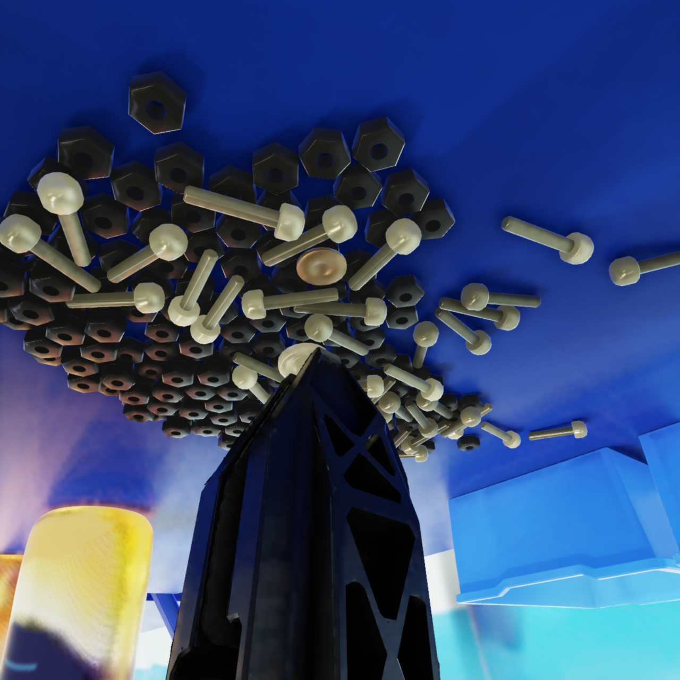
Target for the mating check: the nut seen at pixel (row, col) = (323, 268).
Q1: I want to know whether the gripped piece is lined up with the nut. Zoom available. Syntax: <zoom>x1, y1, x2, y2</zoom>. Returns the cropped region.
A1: <zoom>240, 250, 410, 420</zoom>
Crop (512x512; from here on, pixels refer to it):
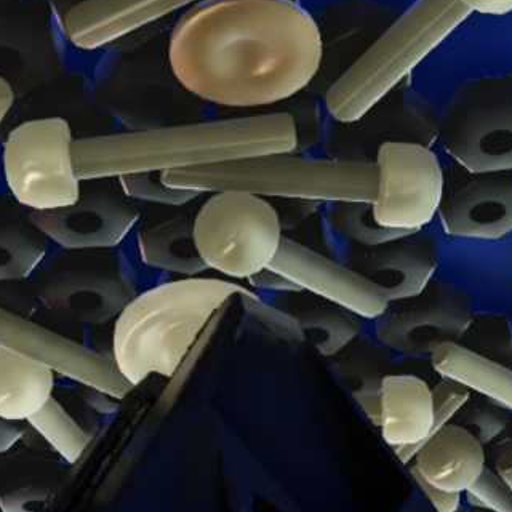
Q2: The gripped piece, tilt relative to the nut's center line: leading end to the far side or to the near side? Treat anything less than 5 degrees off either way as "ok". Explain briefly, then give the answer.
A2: Leading end at x=192, y=331
10 mm back along its center line: x=206, y=441
If it were straight, that would be at x=195, y=452
The difference has a component of 9.7 px to the near side
At about 6.75 px/mm, that's 9.7 / 6.75 = 1.4 mm
Its back end leans asin(1.4 / 10) = 8° that way, so its leading end points to the far side
=> Far side
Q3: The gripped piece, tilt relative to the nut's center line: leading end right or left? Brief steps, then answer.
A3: Leading end at x=192, y=331
10 mm back along its center line: x=206, y=441
If it were straight, that would be at x=195, y=452
The difference has a component of 10.2 px right
At about 14.36 px/mm, that's 10.2 / 14.36 = 0.7 mm
Its back end leans asin(0.7 / 10) = 4° that way, so its leading end points left
=> Left
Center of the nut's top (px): x=84, y=222
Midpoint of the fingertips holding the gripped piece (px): x=210, y=377
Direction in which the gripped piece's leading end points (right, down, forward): [-0.14, -0.73, 0.67]
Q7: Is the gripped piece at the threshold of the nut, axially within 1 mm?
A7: No
